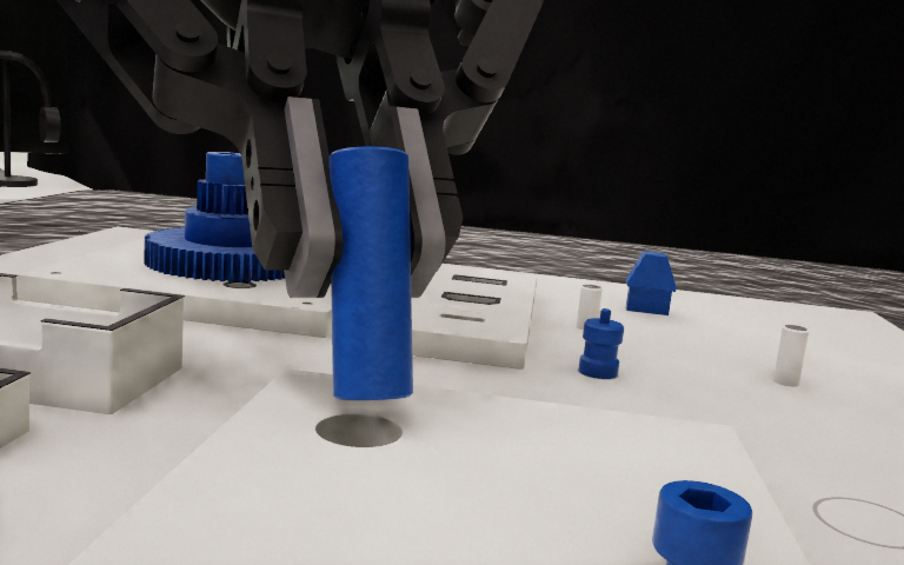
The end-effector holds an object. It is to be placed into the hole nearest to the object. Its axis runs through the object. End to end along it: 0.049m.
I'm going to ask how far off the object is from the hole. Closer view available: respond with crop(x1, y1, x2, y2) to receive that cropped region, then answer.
crop(170, 120, 590, 540)
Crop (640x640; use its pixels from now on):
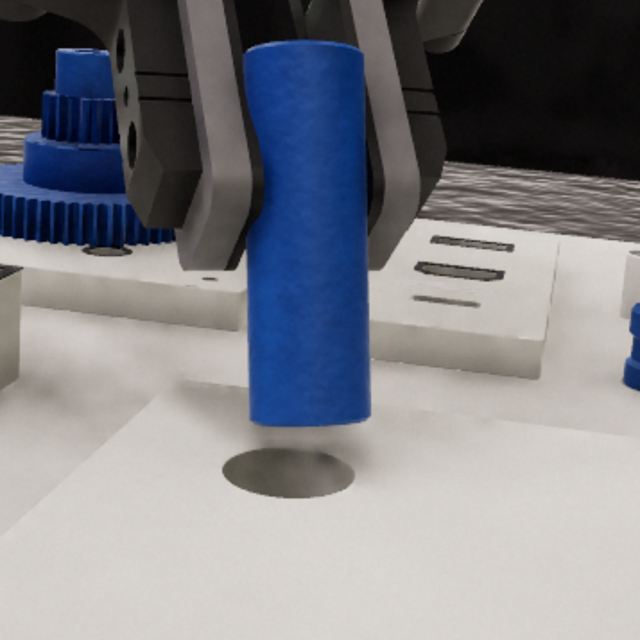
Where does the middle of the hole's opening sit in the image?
(289, 470)
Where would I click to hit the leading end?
(310, 421)
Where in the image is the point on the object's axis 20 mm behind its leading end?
(307, 268)
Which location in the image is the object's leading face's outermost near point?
(308, 427)
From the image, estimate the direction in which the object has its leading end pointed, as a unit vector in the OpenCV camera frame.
[0.02, 1.00, -0.05]
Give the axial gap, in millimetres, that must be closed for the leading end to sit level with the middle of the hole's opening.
6 mm
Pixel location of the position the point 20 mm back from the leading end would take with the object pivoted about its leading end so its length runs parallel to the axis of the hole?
(321, 272)
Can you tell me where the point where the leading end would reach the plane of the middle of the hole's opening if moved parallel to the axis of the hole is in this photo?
(307, 464)
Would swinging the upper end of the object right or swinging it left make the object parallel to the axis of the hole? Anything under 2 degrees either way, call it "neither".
right
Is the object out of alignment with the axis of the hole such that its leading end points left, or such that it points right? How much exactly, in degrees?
5 degrees right
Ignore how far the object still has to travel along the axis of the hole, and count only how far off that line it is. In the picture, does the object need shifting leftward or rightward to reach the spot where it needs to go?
It needs shifting leftward.
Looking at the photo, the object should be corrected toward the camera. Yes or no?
Yes
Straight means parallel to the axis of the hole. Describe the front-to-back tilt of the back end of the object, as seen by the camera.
Leaning away from the camera
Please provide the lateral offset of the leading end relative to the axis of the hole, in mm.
3
